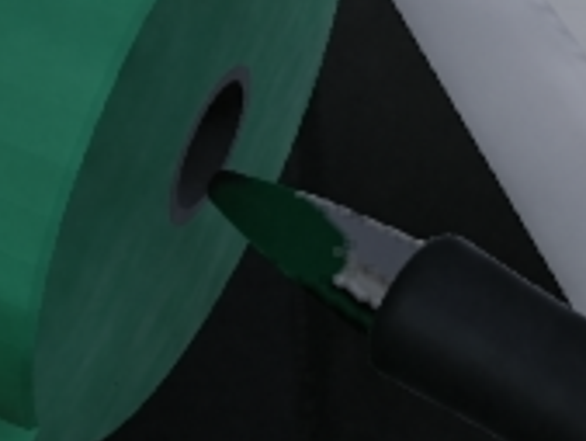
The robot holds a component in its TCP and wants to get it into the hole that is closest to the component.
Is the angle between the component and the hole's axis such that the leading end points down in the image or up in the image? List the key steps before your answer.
Leading end at [215, 183]
20 mm back along its center line: [430, 311]
If it were straight, that would be at [455, 284]
The difference has a component of 33.1 px down in the image
At about 13.28 px/mm, that's 33.1 / 13.28 = 2.5 mm
Its rear end leans asin(2.5 / 20) = 7° that way, so its leading end points up in the image
=> Up
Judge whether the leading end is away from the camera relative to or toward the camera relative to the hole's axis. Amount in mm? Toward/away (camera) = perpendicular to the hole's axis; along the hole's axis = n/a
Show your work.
Leading end at [215, 183], hole at [211, 145]
Gap along the axis ≈ 2.4 mm
Pushed straight in, it lands at [187, 171]
Its miss has a component of 11.6 px toward the camera
Scale that way ≈ 3.58 px/mm
Offset = 11.6 / 3.58 = 3.2 mm
=> Toward, 3.2 mm
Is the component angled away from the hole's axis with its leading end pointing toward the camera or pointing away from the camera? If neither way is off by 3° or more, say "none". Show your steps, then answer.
If it were straight, the component would be seen about 75° from end-on
It's seen about 64° from end-on
Its rear end leans 75 - 64 = 11° toward the camera, so its leading end points away from the camera
=> Away
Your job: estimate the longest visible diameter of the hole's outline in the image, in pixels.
141 px
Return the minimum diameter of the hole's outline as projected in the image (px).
39 px
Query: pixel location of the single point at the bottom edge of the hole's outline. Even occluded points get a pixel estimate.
[183, 210]
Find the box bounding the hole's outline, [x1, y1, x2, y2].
[177, 80, 243, 210]
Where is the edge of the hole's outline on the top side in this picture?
[239, 81]
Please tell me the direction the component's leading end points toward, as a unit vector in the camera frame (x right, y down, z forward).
[-0.85, -0.48, 0.21]
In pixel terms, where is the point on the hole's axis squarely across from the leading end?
[239, 157]
